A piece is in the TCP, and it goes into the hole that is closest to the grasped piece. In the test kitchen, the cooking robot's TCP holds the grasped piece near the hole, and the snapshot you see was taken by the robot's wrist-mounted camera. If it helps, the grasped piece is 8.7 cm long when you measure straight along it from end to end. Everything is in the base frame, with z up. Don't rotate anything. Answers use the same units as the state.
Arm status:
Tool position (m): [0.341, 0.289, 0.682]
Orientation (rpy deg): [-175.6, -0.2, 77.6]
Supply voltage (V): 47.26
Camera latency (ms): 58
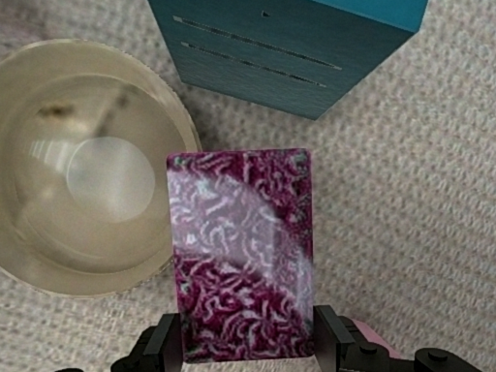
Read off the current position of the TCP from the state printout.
[0.341, 0.289, 0.682]
